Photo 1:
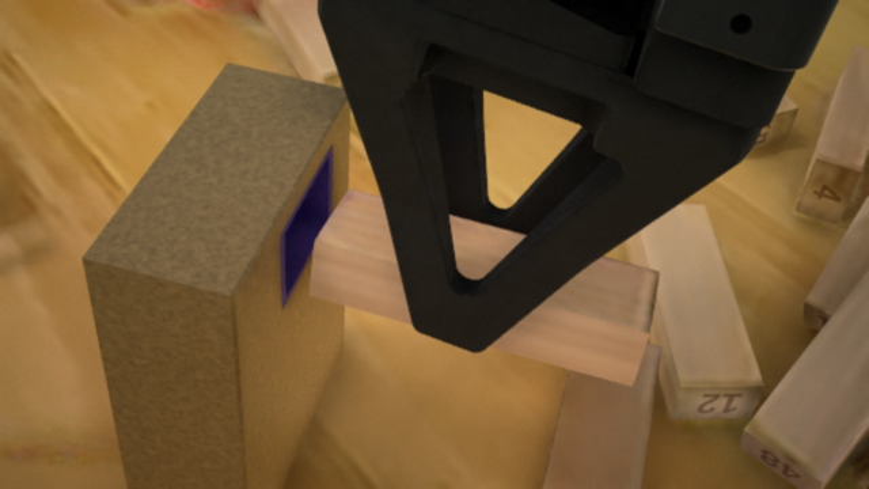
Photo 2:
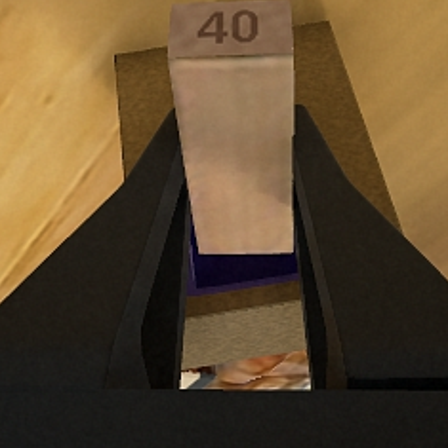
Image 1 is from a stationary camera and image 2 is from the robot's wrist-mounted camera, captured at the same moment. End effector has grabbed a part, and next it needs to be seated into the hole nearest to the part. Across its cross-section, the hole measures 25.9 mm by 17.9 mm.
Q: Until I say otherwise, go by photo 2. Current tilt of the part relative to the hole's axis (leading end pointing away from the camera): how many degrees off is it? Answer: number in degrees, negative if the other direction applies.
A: -1

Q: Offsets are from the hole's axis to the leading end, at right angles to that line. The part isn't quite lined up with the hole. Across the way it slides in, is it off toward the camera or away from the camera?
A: away

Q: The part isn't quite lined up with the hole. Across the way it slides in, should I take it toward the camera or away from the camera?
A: toward

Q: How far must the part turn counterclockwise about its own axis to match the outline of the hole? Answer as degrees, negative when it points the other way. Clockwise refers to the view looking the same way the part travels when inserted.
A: 9

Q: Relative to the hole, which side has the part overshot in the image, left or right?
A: Right

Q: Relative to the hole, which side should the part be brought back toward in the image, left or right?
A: Left

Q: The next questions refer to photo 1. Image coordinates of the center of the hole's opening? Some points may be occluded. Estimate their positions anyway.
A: (308, 225)

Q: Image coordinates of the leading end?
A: (328, 240)

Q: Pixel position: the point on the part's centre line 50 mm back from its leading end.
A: (567, 305)

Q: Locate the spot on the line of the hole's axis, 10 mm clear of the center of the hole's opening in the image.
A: (354, 237)

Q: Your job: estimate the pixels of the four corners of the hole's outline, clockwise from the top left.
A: (329, 153), (328, 218), (285, 299), (284, 234)

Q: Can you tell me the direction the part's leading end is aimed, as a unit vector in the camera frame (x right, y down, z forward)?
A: [-0.96, -0.26, 0.13]

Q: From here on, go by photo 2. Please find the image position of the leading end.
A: (245, 228)

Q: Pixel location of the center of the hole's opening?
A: (244, 245)

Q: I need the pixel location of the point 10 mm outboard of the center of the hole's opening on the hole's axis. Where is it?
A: (242, 224)

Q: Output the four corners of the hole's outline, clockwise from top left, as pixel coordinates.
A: (185, 221), (290, 204), (307, 271), (194, 289)

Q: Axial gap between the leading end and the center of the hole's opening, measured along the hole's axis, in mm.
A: 4.7 mm

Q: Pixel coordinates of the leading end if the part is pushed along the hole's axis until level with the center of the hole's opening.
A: (246, 238)

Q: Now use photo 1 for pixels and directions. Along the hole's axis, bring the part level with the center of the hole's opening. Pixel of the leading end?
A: (306, 234)
